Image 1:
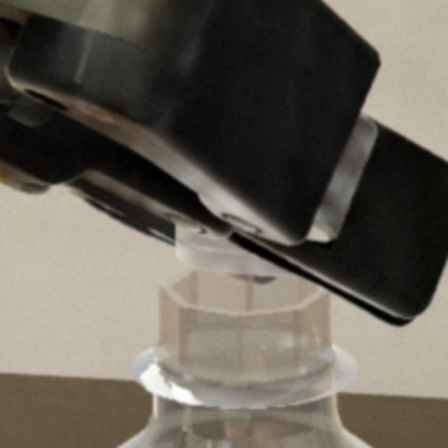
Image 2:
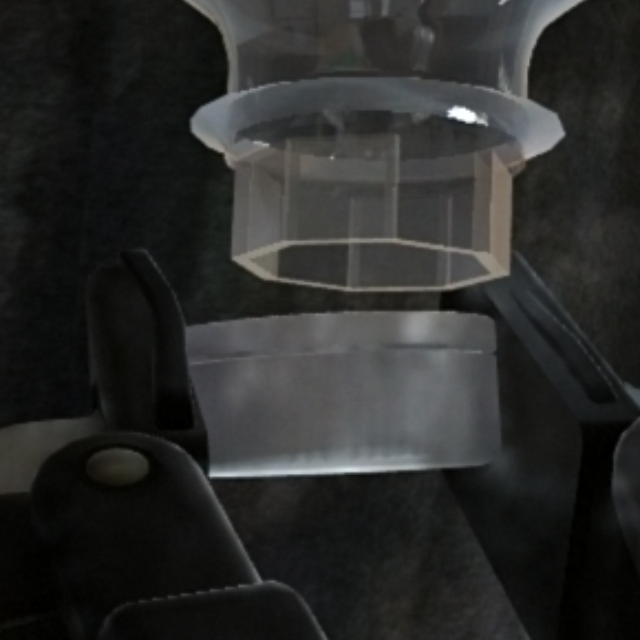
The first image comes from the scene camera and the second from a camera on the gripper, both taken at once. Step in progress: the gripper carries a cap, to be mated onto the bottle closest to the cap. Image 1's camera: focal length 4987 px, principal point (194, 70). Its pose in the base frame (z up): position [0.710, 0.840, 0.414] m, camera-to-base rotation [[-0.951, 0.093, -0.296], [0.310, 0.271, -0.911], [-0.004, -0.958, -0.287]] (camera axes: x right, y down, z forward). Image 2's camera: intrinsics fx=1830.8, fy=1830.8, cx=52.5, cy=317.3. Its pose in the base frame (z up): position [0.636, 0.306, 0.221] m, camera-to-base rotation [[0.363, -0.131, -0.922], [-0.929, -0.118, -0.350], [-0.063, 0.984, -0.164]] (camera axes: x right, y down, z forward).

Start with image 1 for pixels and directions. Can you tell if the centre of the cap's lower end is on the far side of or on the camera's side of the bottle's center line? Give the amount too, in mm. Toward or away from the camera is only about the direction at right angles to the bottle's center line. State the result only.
0.1 mm to the camera's side
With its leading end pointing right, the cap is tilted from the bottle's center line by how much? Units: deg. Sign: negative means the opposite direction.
0.9
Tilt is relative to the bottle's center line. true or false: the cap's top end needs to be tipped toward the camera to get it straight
true
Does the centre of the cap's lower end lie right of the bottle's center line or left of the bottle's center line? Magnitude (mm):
4.9 mm right
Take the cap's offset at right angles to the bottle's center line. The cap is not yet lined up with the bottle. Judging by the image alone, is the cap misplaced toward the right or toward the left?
Toward the right
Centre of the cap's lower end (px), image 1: (280, 253)
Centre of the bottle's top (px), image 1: (244, 287)
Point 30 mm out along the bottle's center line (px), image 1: (244, 78)
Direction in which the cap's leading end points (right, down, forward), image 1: [0.02, 0.98, 0.17]
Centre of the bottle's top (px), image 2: (371, 267)
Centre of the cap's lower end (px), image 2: (323, 329)
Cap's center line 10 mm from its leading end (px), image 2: (330, 445)
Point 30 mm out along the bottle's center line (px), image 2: (358, 626)
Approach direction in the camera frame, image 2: [0.06, -0.98, 0.16]
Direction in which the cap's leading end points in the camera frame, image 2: [-0.04, -0.99, 0.10]
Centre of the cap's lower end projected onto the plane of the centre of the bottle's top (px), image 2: (326, 273)
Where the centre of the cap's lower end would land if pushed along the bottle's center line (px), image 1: (280, 287)
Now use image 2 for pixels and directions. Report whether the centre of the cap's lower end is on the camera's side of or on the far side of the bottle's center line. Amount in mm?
3.1 mm to the far side
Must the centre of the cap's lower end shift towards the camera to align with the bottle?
Yes
